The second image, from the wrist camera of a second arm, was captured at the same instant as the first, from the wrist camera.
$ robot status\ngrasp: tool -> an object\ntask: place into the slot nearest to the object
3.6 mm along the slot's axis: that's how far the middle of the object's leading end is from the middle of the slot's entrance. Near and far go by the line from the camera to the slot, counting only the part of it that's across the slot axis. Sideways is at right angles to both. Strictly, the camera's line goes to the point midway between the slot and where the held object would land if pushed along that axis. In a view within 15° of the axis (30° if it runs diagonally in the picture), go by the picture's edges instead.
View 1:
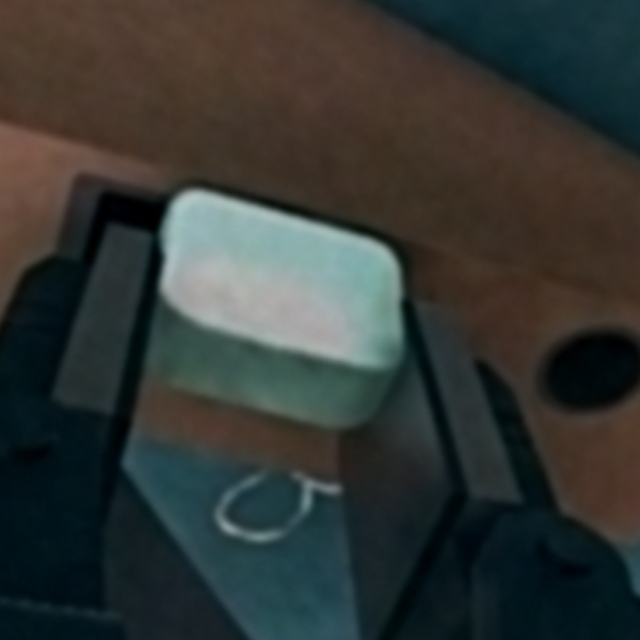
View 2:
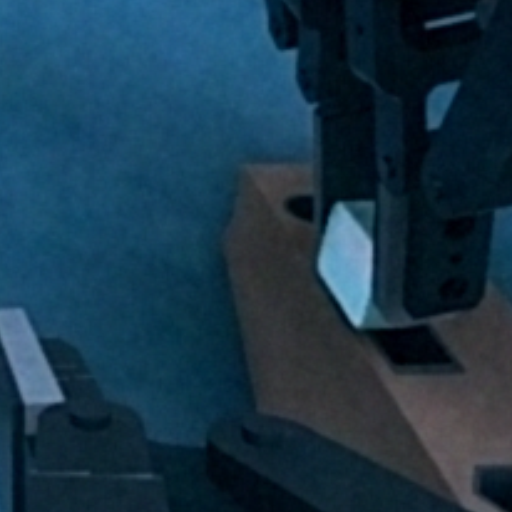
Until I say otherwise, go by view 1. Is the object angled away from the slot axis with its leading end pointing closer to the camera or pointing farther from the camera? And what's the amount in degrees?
1.0° farther
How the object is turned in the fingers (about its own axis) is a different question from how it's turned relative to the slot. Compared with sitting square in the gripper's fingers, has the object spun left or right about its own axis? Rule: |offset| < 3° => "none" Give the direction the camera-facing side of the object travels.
none
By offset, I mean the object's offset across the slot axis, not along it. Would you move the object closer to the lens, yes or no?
No
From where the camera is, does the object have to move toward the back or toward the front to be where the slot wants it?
back
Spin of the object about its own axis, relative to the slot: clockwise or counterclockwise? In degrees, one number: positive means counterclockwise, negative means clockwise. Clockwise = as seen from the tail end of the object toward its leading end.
1.1
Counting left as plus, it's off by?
-7.5 mm
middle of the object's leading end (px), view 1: (276, 248)
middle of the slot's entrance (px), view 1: (211, 267)
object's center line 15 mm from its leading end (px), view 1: (270, 332)
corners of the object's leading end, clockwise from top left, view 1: (179, 183), (396, 246), (366, 308), (158, 250)
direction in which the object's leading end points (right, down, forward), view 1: [0.07, -0.57, 0.82]
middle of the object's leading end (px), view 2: (355, 297)
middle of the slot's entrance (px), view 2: (394, 323)
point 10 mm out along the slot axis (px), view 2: (404, 288)
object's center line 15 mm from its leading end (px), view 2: (368, 246)
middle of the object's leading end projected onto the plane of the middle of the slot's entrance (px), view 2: (352, 309)
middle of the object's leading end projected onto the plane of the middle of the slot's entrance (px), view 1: (277, 229)
